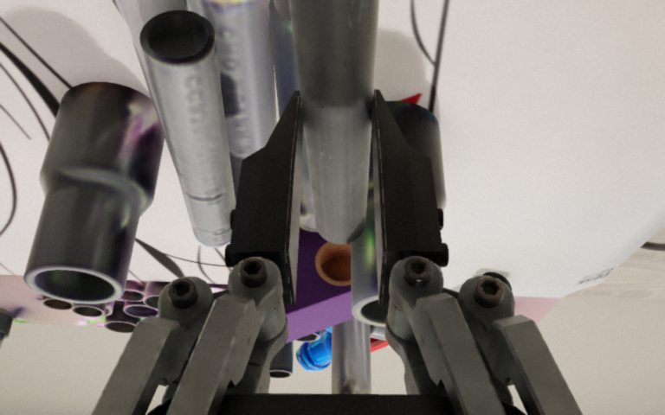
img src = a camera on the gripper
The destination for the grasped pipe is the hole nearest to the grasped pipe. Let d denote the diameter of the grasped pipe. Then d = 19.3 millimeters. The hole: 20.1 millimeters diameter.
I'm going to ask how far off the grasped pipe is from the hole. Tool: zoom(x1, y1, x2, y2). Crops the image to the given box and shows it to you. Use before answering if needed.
zoom(120, 60, 460, 400)
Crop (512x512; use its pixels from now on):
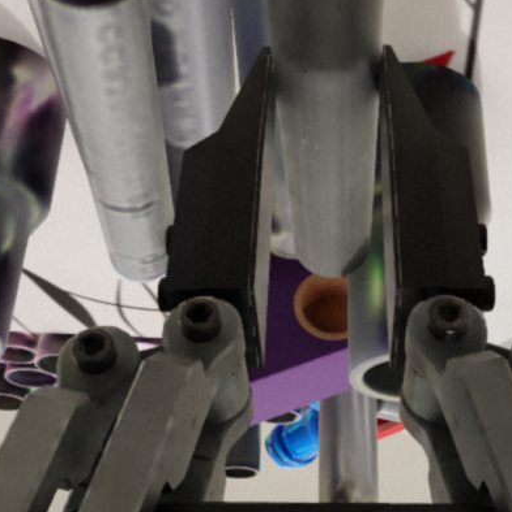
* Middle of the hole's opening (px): (333, 304)
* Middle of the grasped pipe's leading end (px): (332, 243)
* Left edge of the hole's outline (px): (301, 300)
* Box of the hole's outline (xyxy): [301, 275, 364, 333]
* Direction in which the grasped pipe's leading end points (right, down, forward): [0.02, 0.43, 0.90]
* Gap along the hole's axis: 59.8 mm
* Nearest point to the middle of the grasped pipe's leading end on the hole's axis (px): (343, 203)
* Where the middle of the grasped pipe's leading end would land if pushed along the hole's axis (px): (323, 338)
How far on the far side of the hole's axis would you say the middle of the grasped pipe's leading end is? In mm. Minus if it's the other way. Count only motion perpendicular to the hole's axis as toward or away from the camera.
-12.2
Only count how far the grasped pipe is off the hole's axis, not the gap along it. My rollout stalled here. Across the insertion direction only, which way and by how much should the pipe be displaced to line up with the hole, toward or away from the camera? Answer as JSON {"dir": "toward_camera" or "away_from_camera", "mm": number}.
{"dir": "away_from_camera", "mm": 12.2}
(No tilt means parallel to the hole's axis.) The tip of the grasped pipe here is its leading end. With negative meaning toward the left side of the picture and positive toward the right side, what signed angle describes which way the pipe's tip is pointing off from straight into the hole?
+3°
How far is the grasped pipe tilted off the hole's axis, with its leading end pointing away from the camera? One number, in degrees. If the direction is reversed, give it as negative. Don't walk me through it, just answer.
6
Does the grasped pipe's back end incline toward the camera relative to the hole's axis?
Yes
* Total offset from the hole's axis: 12.3 mm
